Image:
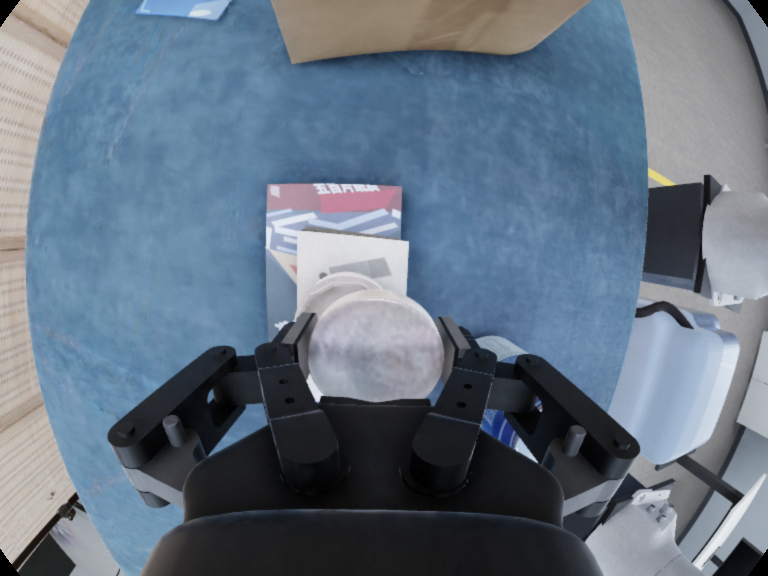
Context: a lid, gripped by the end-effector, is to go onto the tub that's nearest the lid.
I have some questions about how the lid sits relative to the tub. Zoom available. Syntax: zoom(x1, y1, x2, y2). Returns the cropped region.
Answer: zoom(260, 180, 530, 450)
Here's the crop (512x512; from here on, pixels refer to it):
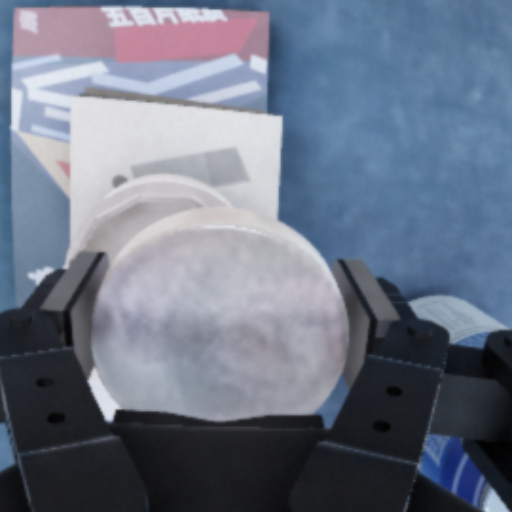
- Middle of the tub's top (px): [162, 291]
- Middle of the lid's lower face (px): [219, 322]
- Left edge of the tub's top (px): [66, 299]
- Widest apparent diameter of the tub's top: 194 px
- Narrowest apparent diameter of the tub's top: 183 px
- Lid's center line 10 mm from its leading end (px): [218, 342]
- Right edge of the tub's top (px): [260, 281]
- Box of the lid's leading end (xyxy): [98, 205, 340, 420]
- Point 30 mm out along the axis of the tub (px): [161, 329]
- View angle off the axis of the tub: 16 degrees
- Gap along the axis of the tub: 1.85 cm
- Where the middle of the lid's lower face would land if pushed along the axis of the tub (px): [213, 300]
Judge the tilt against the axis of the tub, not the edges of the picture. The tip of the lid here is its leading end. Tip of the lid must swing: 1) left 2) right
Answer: 1
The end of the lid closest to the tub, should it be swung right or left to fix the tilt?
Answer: It should be swung left.
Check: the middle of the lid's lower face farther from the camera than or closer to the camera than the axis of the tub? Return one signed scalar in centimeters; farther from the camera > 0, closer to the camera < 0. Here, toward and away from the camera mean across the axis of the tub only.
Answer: 0.38
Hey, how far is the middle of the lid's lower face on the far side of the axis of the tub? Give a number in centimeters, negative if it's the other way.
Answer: 0.38
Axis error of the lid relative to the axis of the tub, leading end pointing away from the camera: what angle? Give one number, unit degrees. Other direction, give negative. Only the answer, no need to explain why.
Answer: -8
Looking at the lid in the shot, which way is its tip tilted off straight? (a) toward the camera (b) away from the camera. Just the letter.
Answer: a
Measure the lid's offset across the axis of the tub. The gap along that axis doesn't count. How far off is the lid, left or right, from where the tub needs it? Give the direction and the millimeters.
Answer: 13.4 mm right
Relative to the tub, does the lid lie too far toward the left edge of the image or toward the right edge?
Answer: It lies too far toward the right edge.
